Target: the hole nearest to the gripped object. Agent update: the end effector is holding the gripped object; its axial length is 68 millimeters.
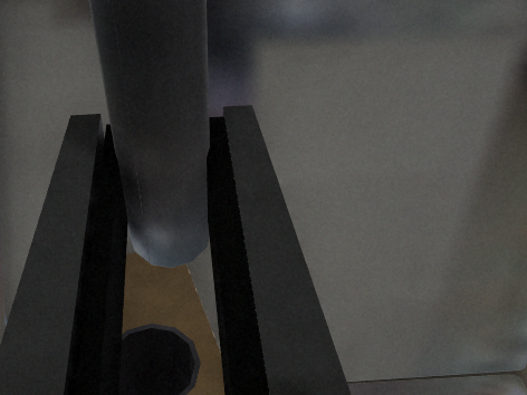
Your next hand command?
Tilt the gripped object's back end 7.8° away from the viewer, pivoting on its leading end. Shift the gripped object 5 mm to the left and 3 mm away from the viewer. Then guide it straight in.

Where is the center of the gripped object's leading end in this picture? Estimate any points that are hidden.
[171, 237]

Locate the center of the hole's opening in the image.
[150, 365]

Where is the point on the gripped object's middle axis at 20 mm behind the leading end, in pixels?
[161, 140]

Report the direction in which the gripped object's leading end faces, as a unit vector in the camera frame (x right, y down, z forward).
[0.01, 0.73, 0.68]

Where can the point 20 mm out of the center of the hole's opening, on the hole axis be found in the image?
[141, 293]

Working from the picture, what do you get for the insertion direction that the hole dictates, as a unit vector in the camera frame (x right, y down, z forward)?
[0.01, 0.82, 0.57]

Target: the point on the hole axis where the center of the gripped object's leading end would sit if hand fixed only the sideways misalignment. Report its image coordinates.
[133, 229]
